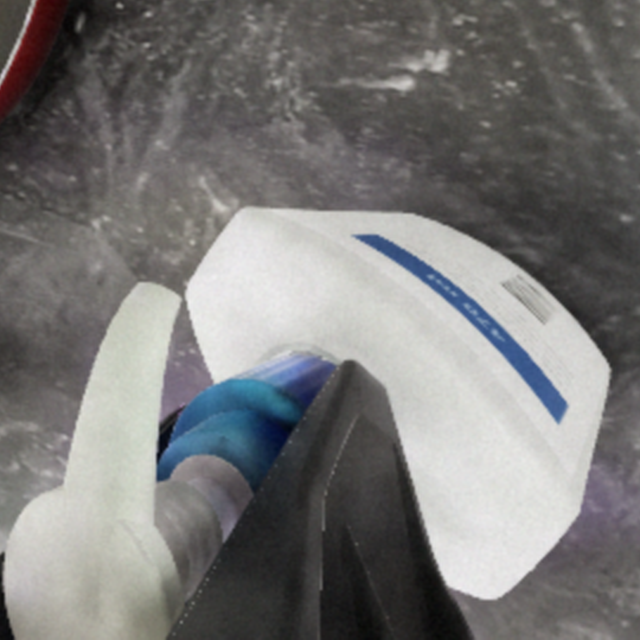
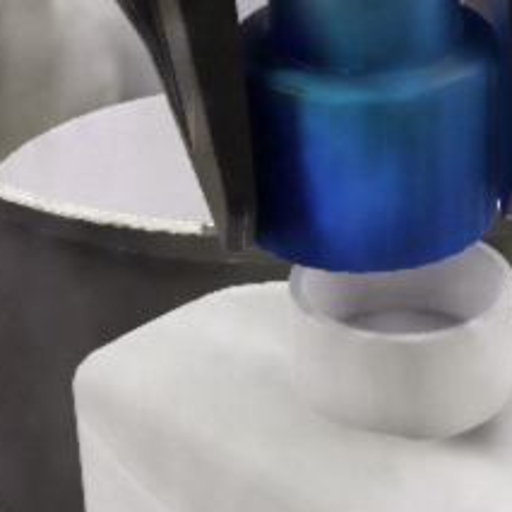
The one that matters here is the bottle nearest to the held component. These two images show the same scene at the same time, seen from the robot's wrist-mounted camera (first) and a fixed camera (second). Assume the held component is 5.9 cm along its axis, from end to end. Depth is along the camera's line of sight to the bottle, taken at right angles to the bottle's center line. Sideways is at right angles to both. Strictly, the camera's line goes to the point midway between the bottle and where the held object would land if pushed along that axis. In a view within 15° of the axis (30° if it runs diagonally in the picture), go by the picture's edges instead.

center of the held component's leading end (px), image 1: (305, 441)
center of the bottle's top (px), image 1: (300, 414)
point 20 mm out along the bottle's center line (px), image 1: (249, 443)
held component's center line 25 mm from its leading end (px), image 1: (234, 489)
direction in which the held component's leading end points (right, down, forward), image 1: [0.46, 0.06, 0.88]
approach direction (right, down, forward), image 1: [0.47, 0.07, 0.88]
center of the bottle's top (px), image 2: (402, 279)
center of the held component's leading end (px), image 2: (366, 210)
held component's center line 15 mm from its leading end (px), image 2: (364, 91)
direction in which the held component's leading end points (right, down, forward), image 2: [-0.02, 0.80, 0.60]
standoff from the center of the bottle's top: 7.4 mm
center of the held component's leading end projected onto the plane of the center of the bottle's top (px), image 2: (367, 267)
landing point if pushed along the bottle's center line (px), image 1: (322, 430)
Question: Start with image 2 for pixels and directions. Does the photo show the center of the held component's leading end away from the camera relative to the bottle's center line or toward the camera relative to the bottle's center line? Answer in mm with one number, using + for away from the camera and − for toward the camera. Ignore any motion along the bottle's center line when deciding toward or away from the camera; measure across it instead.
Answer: 2.9
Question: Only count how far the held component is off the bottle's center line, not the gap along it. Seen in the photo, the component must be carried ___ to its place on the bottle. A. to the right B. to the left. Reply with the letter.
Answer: A
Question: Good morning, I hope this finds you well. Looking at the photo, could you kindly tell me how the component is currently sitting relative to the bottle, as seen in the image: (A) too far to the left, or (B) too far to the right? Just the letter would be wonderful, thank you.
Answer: A
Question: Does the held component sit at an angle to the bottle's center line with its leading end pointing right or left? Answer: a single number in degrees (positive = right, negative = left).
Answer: 0
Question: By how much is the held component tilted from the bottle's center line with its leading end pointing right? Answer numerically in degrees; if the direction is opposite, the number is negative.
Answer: 0
